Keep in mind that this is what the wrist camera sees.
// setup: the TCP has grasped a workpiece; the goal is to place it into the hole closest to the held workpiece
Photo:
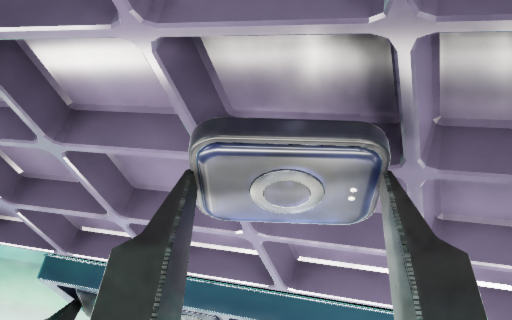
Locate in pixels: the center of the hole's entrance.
[283, 107]
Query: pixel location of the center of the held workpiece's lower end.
[287, 162]
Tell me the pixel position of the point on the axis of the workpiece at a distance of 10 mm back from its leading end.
[286, 192]
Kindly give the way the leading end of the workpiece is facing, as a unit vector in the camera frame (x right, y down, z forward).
[0.04, -0.78, 0.62]
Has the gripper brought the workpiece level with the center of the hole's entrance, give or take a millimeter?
No
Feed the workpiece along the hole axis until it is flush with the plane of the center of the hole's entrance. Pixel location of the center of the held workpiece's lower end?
[301, 112]
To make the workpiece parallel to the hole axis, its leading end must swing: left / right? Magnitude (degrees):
12° right
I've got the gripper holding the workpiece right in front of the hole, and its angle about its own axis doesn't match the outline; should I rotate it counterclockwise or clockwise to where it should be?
Rotate it 15° counterclockwise.
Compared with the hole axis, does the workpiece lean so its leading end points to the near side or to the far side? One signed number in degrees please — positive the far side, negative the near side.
7
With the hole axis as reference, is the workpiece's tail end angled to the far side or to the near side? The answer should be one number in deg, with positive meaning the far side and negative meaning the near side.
-7
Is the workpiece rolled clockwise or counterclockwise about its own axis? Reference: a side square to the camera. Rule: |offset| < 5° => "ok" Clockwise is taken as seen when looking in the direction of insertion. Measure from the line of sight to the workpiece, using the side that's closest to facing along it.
ok
